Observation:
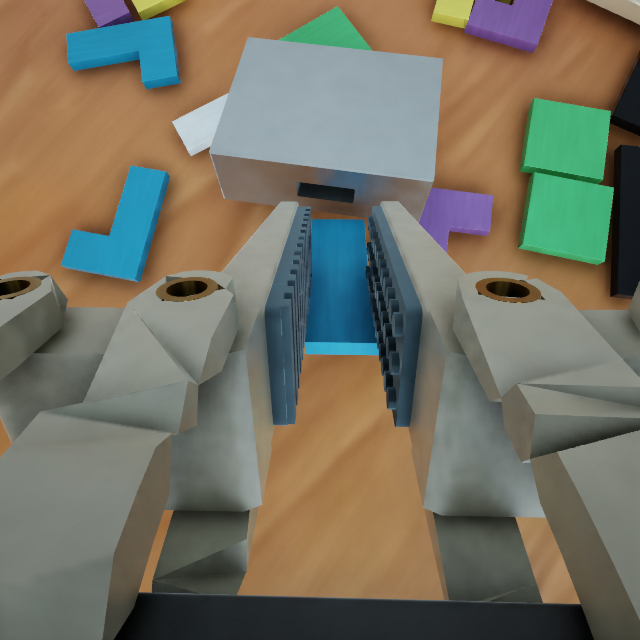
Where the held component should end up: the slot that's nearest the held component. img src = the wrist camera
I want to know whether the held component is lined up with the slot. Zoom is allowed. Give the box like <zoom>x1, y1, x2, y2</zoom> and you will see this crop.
<zoom>190, 70, 520, 400</zoom>
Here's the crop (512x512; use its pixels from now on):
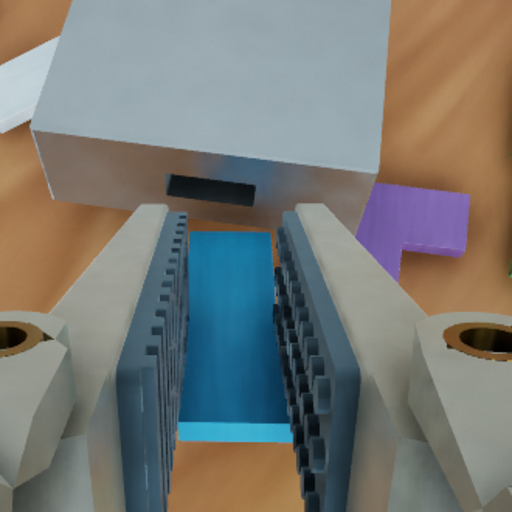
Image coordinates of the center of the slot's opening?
[209, 190]
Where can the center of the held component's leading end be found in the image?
[229, 241]
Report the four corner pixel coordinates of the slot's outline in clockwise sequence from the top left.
[164, 173], [255, 185], [253, 207], [166, 195]
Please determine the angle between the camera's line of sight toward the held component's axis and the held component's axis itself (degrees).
36
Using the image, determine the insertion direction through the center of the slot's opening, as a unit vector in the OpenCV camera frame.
[0.16, -0.91, 0.38]
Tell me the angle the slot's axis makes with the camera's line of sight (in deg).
51
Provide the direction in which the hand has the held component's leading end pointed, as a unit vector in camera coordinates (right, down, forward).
[0.02, -0.74, 0.67]
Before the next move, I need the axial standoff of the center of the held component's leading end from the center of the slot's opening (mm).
6
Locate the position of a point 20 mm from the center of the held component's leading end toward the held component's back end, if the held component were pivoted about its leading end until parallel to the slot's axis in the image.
[213, 336]
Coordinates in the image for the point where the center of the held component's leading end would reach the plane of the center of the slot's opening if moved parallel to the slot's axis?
[234, 214]
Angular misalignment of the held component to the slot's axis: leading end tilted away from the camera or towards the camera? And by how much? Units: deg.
20° away
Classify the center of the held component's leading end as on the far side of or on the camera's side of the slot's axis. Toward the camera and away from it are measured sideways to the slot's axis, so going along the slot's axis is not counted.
Far side
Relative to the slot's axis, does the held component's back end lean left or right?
Right
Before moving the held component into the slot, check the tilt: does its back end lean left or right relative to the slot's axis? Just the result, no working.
Right
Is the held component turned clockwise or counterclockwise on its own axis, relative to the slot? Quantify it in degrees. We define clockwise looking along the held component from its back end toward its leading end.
2° counterclockwise
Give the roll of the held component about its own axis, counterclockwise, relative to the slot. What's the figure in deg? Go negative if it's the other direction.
2
